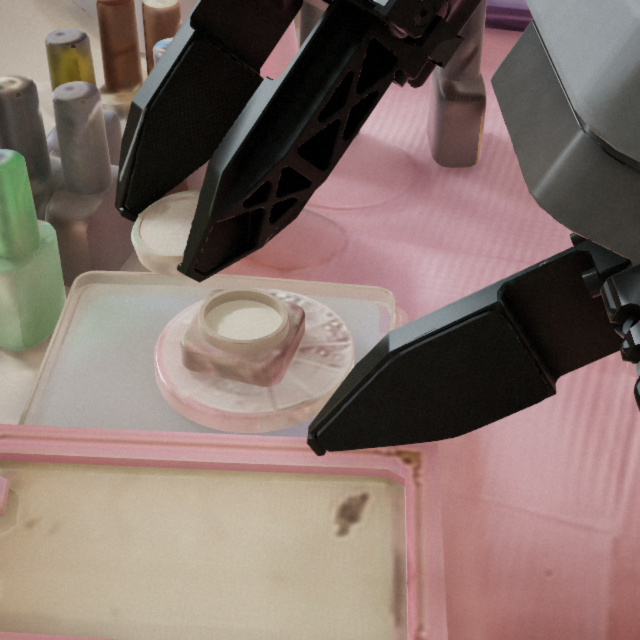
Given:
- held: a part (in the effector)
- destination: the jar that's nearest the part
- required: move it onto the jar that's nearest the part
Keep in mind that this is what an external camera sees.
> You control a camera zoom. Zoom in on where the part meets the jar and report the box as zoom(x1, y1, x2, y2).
zoom(30, 90, 310, 370)
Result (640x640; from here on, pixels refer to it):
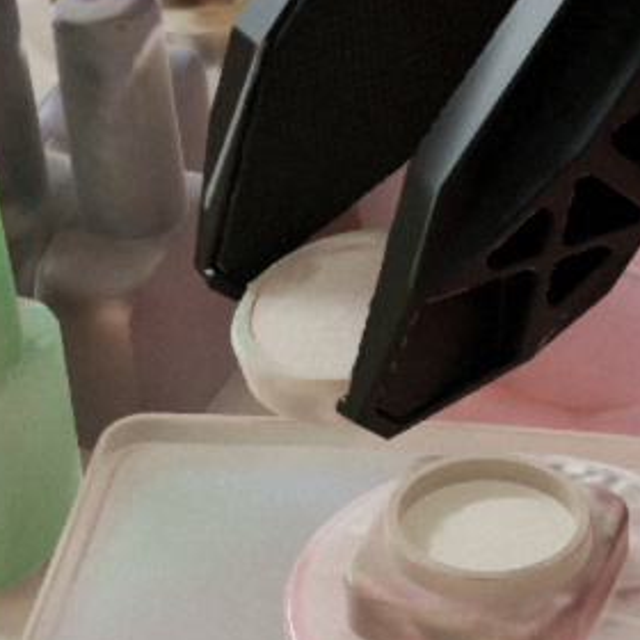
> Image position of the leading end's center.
(369, 344)
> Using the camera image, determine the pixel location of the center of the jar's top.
(486, 513)
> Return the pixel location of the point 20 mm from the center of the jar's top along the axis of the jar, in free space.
(481, 382)
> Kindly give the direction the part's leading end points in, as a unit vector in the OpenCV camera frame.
[0.17, 0.73, 0.66]
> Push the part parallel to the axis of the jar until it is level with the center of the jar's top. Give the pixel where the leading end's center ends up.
(381, 498)
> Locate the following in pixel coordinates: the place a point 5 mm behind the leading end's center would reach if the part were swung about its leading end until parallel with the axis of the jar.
(367, 309)
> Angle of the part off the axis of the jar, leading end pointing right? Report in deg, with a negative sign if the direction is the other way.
11
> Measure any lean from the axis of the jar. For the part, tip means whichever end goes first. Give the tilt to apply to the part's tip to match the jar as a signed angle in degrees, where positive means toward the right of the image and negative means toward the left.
-11°
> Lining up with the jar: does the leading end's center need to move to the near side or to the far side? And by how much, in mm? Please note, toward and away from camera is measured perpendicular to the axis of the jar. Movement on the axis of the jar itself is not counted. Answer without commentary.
near side, 4.1 mm
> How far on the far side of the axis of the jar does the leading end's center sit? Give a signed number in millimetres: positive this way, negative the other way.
4.1
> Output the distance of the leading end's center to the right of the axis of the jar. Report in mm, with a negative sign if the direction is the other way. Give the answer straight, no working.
-12.9
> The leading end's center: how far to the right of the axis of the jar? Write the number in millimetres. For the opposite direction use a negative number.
-12.9
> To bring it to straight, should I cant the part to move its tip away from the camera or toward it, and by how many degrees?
Tip toward the camera, 2°
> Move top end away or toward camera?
away
